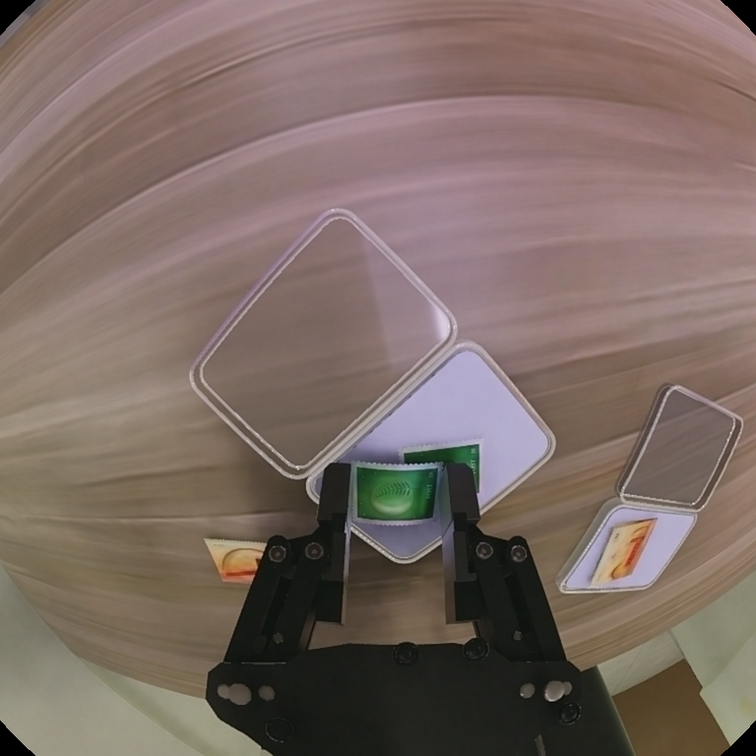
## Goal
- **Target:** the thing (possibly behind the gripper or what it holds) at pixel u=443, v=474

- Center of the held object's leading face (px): (396, 492)
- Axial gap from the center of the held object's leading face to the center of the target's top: 7 mm
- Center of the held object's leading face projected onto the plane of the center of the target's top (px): (395, 482)

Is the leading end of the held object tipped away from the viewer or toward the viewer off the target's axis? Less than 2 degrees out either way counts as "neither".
neither

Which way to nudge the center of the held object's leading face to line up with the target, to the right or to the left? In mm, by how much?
Right, 17 mm

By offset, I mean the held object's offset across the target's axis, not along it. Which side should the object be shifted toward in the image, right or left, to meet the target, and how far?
Right, 17 mm

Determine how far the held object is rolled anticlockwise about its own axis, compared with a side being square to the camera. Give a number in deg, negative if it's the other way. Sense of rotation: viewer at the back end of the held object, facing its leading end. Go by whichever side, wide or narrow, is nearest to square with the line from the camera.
-4

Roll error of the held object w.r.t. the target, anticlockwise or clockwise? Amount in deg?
Clockwise, 8 degrees
